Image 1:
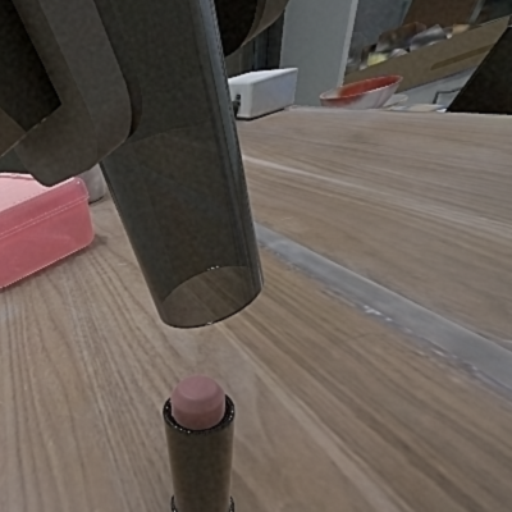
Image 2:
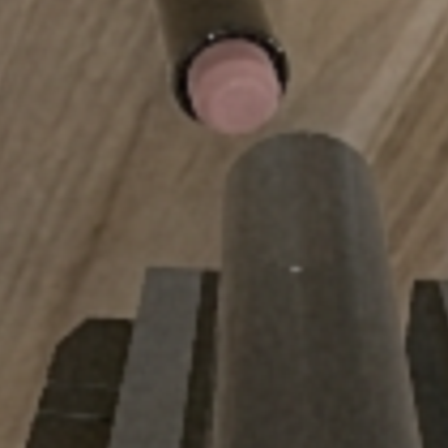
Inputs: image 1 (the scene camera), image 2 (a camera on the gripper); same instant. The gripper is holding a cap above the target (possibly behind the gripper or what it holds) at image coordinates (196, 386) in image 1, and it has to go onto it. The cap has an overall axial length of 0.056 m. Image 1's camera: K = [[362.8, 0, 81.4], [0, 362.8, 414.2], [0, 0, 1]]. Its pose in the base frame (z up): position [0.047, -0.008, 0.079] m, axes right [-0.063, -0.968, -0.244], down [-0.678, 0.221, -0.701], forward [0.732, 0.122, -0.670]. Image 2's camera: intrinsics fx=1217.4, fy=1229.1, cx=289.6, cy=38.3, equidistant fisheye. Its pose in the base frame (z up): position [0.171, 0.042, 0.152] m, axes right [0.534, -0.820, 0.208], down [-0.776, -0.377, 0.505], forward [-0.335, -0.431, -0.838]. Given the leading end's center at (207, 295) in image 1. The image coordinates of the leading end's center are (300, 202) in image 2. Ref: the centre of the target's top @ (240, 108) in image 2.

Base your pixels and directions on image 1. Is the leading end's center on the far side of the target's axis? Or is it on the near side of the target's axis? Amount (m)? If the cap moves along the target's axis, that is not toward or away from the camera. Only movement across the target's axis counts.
0.0024 m to the far side
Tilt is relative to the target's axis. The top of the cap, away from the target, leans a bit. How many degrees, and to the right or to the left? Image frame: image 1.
13.0° to the left
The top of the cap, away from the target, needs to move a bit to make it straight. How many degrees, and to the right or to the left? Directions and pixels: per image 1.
13.0° to the right
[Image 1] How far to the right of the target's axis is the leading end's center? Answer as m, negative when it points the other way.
0.0026
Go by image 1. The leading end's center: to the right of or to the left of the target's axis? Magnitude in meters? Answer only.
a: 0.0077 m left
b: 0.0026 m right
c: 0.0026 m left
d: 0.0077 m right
b
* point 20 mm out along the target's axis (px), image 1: (193, 302)
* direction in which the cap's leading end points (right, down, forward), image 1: [0.46, 0.64, 0.61]
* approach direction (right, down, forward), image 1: [0.24, 0.70, 0.67]
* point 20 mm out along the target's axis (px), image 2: (270, 205)
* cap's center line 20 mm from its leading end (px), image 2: (306, 302)
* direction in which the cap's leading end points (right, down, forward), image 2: [-0.03, -0.39, 0.92]
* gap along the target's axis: 0.0198 m
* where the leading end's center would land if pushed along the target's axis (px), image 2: (267, 107)
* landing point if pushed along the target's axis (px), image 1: (208, 378)
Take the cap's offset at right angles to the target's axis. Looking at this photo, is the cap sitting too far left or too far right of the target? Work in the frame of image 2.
It's sitting too far right.
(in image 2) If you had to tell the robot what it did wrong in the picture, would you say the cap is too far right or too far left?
I'd say it's too far right.
